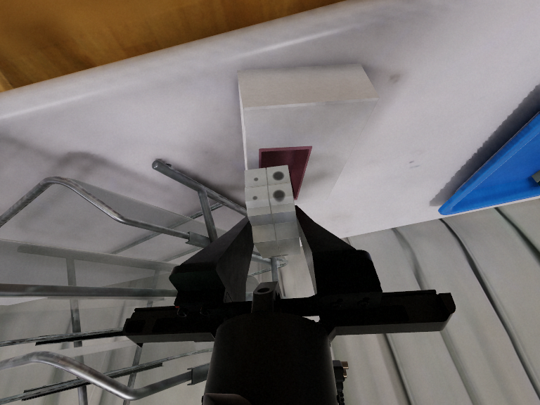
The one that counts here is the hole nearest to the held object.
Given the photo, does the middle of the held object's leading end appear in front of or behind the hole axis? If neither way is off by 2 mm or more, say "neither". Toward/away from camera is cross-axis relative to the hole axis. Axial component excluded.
In front
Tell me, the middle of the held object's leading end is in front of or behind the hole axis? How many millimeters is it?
In front, 3.6 mm
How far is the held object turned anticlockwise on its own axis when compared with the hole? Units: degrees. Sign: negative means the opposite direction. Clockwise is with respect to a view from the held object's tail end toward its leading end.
10
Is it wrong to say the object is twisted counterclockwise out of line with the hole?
No
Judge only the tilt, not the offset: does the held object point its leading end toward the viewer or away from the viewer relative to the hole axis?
Away
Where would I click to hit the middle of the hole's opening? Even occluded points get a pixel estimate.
(281, 179)
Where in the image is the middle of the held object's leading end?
(271, 191)
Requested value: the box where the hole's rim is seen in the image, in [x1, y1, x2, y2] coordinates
[260, 147, 310, 202]
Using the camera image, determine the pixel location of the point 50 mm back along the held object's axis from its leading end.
(278, 246)
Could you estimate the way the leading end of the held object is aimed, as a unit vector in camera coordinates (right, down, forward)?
[-0.10, -0.85, 0.52]
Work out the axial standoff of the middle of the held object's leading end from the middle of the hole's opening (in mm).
12.9 mm
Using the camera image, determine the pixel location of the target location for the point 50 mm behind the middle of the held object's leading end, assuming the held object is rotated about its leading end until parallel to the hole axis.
(282, 247)
